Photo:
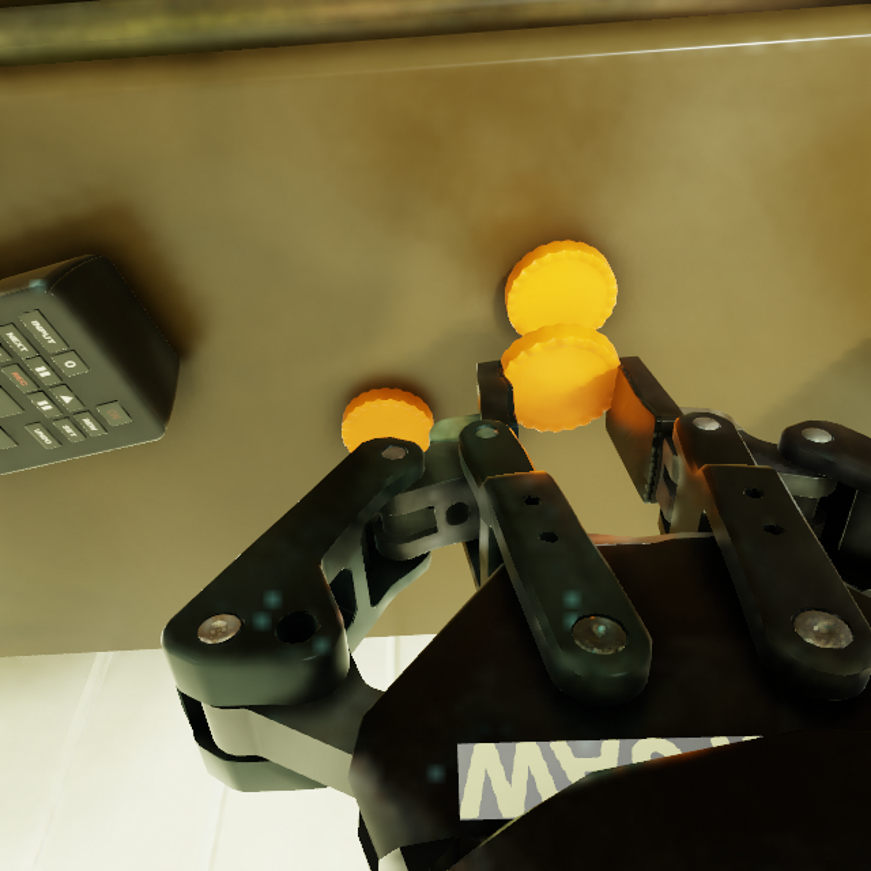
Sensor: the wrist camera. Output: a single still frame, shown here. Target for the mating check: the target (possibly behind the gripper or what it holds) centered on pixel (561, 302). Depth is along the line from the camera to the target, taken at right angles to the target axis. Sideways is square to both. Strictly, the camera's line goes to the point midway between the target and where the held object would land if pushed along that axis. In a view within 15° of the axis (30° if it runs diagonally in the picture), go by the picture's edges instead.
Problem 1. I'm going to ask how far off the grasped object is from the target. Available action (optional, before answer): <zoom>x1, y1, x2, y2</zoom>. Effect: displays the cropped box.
<zoom>410, 170, 650, 410</zoom>
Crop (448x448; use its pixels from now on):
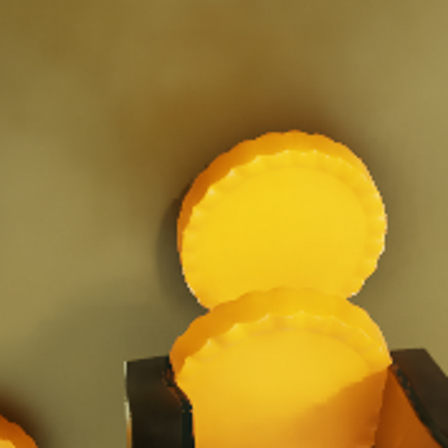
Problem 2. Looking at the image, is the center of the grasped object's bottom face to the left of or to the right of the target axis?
Left
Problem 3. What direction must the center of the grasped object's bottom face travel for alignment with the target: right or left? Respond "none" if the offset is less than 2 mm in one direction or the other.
Right
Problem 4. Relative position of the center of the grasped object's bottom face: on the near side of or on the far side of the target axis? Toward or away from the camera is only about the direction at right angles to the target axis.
Far side
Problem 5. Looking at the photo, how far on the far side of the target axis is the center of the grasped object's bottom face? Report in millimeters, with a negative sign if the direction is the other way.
2
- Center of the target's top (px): (283, 246)
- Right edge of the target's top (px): (386, 212)
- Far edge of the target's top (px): (305, 325)
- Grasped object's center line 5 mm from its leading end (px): (277, 401)
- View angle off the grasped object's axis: 41°
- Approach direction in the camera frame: [-0.03, -0.69, 0.72]
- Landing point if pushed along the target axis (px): (244, 271)
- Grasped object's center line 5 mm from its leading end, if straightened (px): (278, 400)
